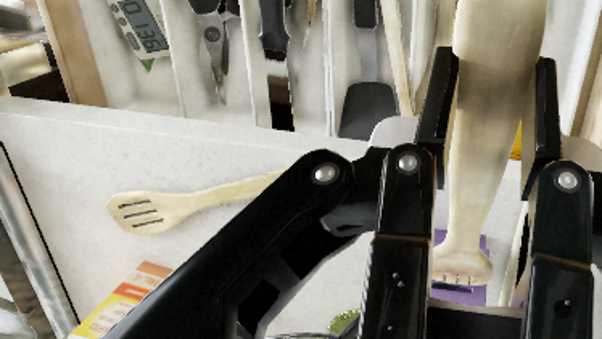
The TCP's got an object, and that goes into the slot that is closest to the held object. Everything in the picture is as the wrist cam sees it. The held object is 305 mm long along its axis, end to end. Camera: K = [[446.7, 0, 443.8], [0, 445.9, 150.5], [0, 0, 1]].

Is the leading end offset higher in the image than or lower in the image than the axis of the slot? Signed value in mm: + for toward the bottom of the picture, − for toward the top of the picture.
-0.6
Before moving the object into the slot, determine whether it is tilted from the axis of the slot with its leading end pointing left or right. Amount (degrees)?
1° right
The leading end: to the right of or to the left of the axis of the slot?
right
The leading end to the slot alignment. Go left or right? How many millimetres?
9.2 mm left
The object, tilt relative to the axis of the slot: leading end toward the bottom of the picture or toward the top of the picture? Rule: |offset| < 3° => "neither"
neither
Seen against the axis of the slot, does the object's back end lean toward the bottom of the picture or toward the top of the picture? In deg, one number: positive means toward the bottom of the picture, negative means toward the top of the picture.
+1
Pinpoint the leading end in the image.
(456, 282)
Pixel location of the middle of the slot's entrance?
(445, 285)
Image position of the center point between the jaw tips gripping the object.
(492, 73)
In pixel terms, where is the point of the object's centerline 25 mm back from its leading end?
(458, 274)
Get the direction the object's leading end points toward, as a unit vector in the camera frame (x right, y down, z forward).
[-0.02, 0.49, 0.87]
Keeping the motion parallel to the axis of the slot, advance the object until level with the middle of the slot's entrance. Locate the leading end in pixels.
(456, 284)
